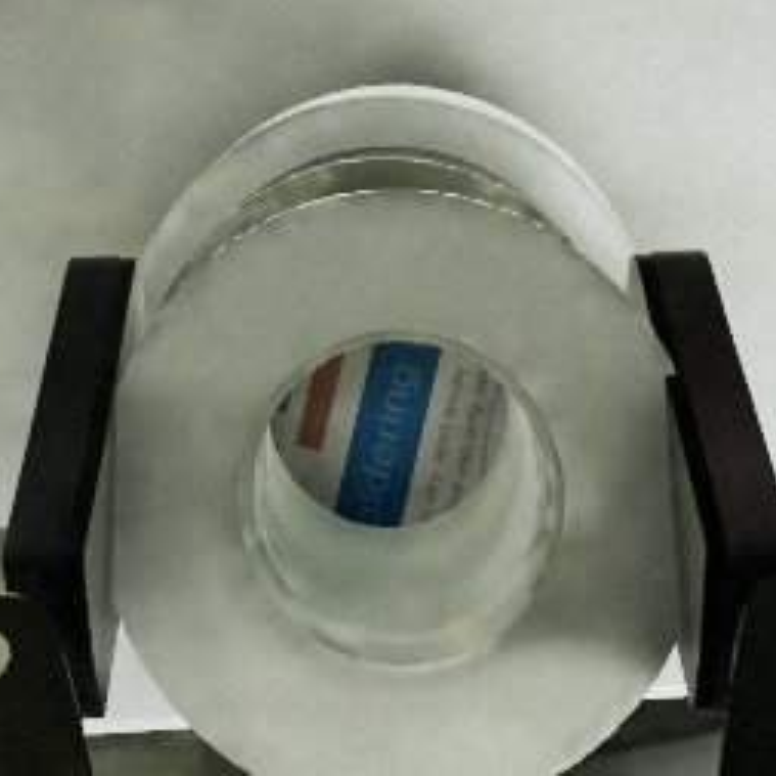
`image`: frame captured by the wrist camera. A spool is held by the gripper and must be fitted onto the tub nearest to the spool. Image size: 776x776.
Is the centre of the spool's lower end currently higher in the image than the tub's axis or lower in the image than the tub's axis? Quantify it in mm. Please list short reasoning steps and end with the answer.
Leading end at (387, 402), tub at (388, 388)
Gap along the axis ≈ 7.7 mm
Pushed straight on, it lands at (386, 388)
Its miss has a component of 0.4 px toward the top of the picture
Scale that way ≈ 9.14 px/mm
Offset = 0.4 / 9.14 = 0.0 mm
=> 0.0 mm
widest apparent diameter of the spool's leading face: 506 px
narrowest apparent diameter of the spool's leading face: 490 px
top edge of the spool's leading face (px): (386, 150)
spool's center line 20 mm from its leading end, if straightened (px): (390, 447)
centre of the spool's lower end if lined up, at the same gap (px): (389, 403)
